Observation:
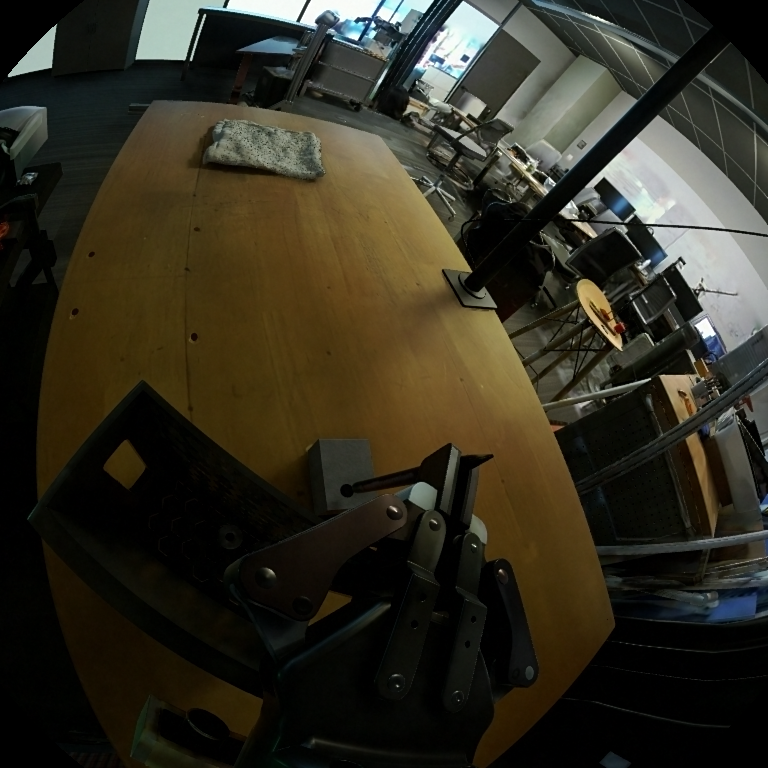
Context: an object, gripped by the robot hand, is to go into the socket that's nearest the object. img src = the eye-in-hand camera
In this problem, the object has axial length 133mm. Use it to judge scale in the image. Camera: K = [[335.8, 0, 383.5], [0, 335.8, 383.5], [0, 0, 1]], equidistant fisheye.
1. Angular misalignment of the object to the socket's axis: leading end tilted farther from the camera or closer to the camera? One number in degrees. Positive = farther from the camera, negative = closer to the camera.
2

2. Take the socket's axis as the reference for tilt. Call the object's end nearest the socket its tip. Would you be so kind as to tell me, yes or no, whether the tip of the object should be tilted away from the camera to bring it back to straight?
No

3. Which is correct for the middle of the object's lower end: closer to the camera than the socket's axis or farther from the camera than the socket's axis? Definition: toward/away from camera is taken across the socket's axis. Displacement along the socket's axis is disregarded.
Farther

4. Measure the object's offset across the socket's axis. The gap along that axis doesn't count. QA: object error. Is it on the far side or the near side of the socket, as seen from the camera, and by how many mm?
Far side, 3.5 mm
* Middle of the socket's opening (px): [347, 490]
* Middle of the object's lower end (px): [356, 487]
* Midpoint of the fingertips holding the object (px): [449, 461]
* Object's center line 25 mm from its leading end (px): [371, 485]
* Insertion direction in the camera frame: [-0.46, 0.46, 0.76]
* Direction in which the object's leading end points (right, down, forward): [-0.48, 0.35, 0.81]
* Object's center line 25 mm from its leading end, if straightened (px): [371, 480]
